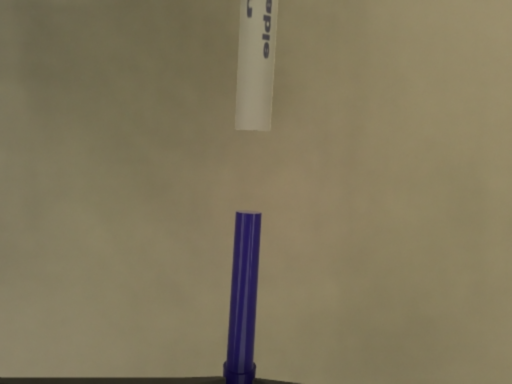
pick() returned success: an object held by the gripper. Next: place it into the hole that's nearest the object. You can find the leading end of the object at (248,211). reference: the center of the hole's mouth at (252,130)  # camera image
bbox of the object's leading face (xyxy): [235, 210, 261, 213]
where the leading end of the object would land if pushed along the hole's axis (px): (253,130)
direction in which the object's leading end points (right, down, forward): [0.06, -1.00, -0.06]
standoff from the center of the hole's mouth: 18 mm
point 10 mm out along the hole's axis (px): (250,173)
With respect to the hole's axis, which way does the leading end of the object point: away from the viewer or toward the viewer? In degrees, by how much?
away, 5.3°
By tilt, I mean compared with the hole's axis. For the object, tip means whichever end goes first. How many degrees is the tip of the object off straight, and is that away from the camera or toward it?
5.3°, away from the camera
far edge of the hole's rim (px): (252,130)
